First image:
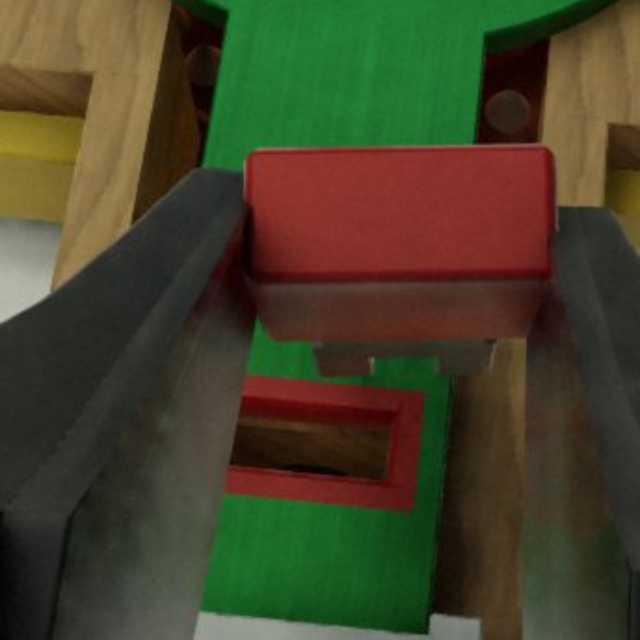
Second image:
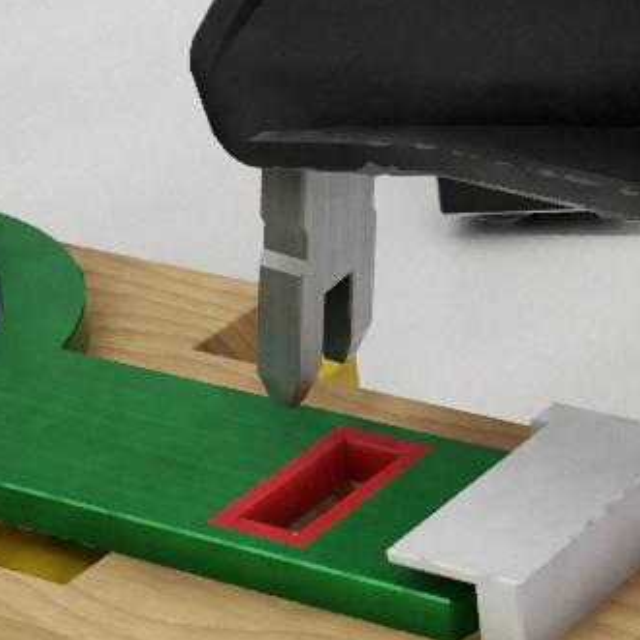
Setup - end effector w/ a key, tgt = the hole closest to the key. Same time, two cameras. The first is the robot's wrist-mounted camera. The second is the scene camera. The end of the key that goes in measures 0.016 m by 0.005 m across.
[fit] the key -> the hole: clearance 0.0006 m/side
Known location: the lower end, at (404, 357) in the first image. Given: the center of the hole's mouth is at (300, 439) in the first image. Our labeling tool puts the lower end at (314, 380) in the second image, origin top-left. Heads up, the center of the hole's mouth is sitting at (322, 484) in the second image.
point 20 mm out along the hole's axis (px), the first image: (289, 368)
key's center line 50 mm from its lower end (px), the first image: (400, 218)
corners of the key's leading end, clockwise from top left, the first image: (328, 341), (479, 338), (480, 374), (328, 376)
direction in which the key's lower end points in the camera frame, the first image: [0.00, 0.32, 0.95]
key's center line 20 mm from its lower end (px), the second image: (319, 209)
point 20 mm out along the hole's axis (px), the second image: (301, 305)
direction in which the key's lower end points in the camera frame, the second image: [-0.05, 0.88, 0.48]
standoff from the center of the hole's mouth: 6.1 mm
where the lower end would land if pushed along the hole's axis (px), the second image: (320, 432)
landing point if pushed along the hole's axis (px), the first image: (404, 379)

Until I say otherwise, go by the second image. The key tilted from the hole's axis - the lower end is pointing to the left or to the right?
left

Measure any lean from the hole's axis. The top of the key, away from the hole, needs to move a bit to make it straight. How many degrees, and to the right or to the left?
7.3° to the left

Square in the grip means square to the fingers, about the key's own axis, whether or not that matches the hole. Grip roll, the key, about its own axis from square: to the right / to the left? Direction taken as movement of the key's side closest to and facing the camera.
right

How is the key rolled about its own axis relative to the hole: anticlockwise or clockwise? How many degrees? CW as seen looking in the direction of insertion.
anticlockwise, 6.7°

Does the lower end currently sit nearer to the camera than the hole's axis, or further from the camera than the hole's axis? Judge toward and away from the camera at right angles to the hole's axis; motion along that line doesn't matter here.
further

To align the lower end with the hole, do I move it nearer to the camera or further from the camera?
nearer

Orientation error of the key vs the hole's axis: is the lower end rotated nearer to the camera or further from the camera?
further

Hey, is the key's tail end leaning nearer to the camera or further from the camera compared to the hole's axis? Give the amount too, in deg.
nearer, 5.2°

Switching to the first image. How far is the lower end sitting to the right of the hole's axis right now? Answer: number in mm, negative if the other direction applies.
10.5

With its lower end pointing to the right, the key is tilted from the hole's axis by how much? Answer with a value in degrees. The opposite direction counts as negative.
1.0

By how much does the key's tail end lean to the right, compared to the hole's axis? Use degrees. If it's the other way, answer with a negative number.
-1.0
